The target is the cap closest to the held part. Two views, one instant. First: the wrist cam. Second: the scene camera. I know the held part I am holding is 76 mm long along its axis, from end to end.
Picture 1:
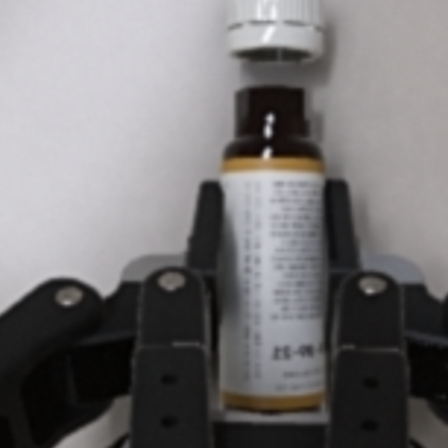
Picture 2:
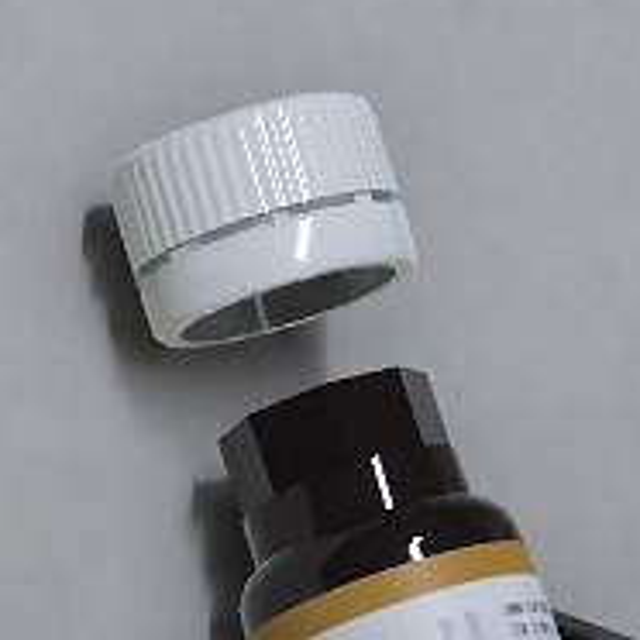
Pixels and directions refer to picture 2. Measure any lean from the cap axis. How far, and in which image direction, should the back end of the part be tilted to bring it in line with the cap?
2° to the left
